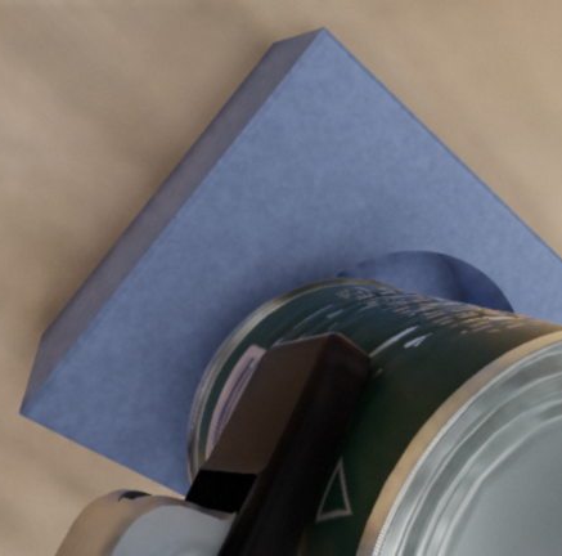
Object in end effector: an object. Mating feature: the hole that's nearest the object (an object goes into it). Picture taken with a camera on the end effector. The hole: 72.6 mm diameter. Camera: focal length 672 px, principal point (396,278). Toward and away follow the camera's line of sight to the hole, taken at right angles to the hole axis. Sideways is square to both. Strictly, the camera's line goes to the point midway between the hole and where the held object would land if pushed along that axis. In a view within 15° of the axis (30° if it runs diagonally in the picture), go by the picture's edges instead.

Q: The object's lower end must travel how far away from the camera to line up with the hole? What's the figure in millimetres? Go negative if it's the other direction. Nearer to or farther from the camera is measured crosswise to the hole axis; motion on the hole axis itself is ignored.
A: 13.3
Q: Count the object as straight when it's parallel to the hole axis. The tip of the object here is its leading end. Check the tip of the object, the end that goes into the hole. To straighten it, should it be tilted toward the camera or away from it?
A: Toward the camera
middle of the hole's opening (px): (403,388)
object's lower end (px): (338,425)
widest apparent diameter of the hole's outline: 285 px
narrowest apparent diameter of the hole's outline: 239 px
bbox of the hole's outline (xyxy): [263, 251, 524, 515]
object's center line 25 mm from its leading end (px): (392,461)
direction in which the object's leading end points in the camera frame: [-0.50, -0.09, 0.86]
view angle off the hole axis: 33 degrees
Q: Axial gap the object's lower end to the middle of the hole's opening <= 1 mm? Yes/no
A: no
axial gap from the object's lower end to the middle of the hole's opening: 14.2 mm
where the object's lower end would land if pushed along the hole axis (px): (320,399)
